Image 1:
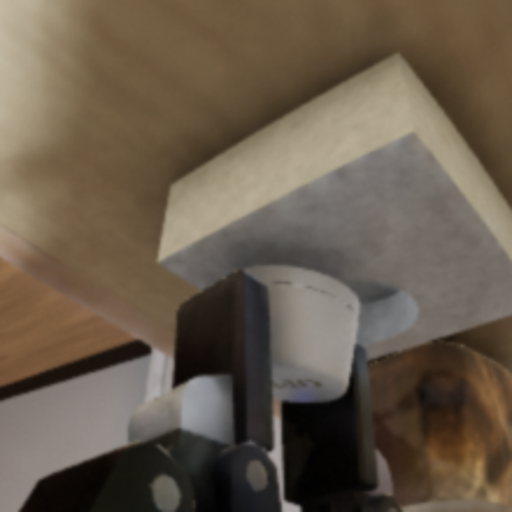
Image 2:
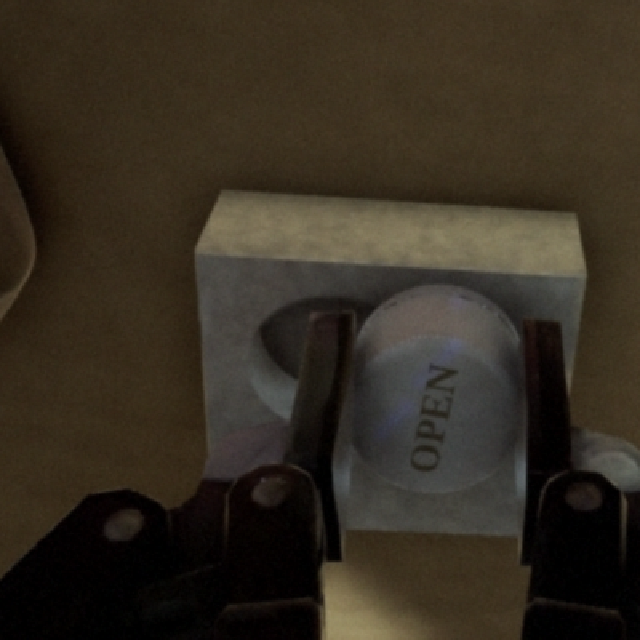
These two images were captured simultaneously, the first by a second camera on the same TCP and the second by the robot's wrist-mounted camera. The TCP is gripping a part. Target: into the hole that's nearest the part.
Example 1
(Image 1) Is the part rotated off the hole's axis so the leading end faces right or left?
right

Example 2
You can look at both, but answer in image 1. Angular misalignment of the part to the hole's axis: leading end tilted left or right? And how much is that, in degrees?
right, 8 degrees

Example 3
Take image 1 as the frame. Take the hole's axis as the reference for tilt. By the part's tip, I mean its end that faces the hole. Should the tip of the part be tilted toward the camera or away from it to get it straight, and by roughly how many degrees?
Away from the camera, 6°

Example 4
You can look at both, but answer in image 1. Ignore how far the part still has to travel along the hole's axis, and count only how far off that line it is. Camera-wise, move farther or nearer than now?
Farther

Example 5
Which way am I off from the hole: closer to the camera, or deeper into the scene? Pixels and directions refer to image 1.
Closer to the camera.

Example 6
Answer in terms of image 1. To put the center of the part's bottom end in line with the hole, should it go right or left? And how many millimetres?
right, 15.0 mm
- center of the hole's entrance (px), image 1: (354, 315)
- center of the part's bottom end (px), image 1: (292, 297)
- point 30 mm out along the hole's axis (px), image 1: (358, 428)
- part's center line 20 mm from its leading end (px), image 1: (279, 379)
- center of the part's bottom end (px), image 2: (438, 362)
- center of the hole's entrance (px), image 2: (333, 366)
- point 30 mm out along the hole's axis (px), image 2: (312, 475)
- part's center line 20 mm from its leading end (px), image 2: (434, 414)
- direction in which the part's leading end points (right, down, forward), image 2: [-0.02, -0.35, 0.94]
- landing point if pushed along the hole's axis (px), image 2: (438, 353)
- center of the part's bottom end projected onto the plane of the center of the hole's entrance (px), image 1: (292, 286)

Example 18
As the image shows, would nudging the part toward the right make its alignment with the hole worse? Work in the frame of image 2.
Yes

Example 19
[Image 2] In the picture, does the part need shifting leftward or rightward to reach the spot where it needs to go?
It needs shifting leftward.

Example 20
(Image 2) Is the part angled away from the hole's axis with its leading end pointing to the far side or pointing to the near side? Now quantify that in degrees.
far side, 10 degrees
